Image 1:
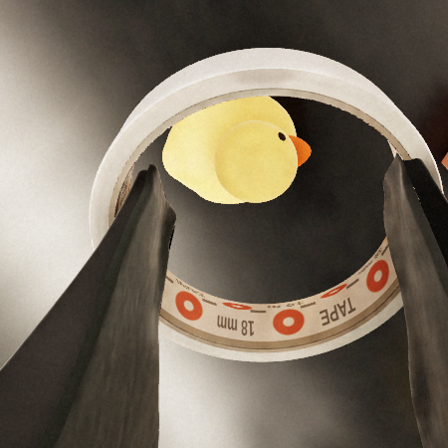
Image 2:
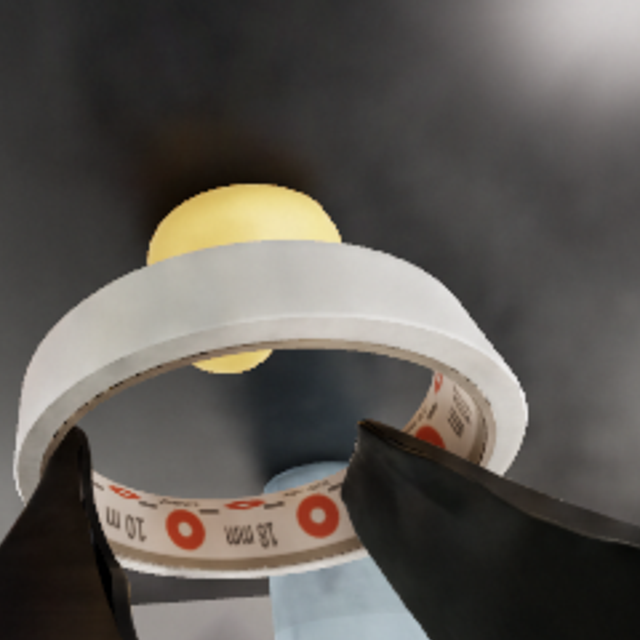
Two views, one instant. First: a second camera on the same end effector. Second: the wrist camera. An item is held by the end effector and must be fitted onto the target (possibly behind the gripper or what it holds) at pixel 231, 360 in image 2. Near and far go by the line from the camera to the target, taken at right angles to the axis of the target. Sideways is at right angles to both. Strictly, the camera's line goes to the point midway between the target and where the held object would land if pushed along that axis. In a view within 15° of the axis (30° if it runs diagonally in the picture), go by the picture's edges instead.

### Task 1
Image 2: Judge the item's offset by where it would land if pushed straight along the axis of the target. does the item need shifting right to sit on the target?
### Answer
yes
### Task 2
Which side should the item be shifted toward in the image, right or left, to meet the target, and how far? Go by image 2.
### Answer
Right, 2.3 mm
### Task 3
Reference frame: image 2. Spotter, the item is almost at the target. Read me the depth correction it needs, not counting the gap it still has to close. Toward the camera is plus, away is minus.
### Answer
-3.7 mm
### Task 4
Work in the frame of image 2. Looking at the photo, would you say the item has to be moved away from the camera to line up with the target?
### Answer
Yes
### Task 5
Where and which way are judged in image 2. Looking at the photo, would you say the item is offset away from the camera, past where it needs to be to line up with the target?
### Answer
No
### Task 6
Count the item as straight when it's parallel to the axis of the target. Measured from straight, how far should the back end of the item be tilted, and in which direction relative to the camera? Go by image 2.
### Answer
5.6°, away from the camera
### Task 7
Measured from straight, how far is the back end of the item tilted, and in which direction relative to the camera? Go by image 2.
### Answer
5.6°, toward the camera
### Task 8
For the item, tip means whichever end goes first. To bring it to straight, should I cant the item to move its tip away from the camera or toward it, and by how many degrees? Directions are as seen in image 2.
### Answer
Tip toward the camera, 5.6°
